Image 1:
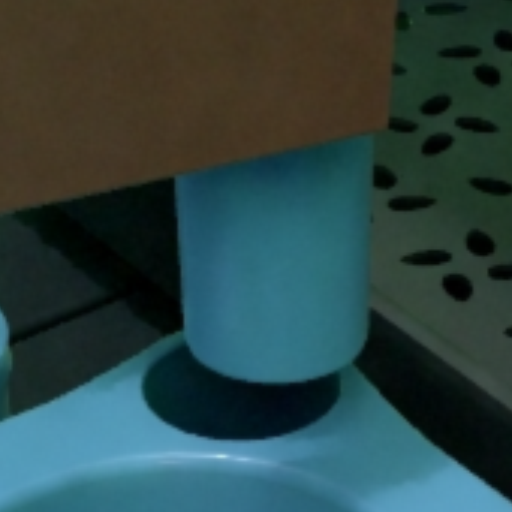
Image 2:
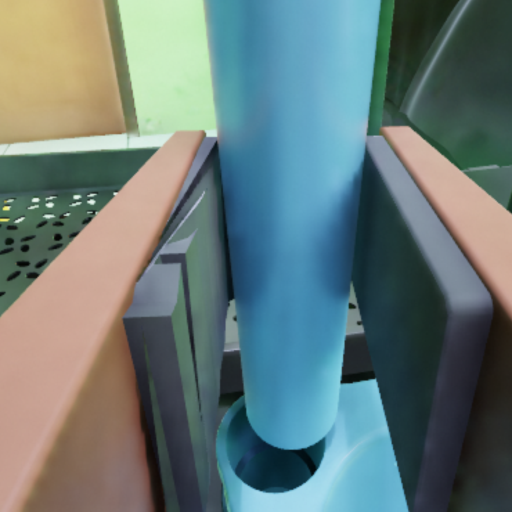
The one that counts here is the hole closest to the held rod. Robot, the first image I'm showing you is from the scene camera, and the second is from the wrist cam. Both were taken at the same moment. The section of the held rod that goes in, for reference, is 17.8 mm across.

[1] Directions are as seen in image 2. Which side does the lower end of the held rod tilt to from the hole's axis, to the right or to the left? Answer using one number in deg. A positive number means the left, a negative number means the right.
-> -1
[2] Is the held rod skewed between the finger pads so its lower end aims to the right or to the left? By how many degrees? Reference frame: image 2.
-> 0°
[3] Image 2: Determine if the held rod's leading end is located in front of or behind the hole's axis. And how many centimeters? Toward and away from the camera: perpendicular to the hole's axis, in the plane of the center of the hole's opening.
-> behind, 0.25 cm
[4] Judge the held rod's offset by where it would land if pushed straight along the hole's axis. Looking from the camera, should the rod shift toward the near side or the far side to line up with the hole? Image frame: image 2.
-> Near side
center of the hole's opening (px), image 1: (241, 382)
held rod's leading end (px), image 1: (276, 342)
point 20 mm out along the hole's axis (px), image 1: (236, 202)
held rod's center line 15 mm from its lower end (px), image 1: (274, 203)
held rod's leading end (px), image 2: (291, 406)
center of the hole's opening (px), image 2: (275, 437)
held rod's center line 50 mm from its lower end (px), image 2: (291, 181)
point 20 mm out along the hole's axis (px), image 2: (275, 368)
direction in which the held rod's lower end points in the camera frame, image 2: [0.00, 0.88, 0.48]
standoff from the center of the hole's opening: 0.57 cm
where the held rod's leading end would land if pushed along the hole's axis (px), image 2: (291, 424)
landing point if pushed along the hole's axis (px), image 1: (277, 391)
